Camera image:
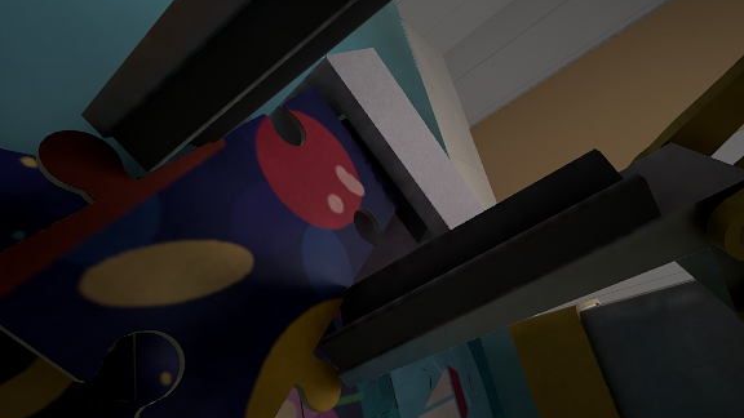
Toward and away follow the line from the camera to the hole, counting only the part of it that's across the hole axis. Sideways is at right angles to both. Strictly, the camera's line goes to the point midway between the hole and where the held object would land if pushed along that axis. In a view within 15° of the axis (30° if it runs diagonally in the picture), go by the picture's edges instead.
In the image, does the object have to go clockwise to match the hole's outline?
No.

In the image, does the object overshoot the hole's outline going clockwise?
Yes.

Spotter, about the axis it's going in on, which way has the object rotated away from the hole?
Clockwise

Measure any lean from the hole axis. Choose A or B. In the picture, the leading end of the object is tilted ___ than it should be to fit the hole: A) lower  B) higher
B

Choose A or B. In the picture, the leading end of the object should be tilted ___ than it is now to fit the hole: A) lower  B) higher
A

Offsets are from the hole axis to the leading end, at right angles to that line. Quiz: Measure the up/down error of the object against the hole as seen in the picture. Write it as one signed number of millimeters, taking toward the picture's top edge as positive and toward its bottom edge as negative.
+13.5 mm

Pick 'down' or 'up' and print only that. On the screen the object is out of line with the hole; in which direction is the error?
up

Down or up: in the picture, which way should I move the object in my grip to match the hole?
down
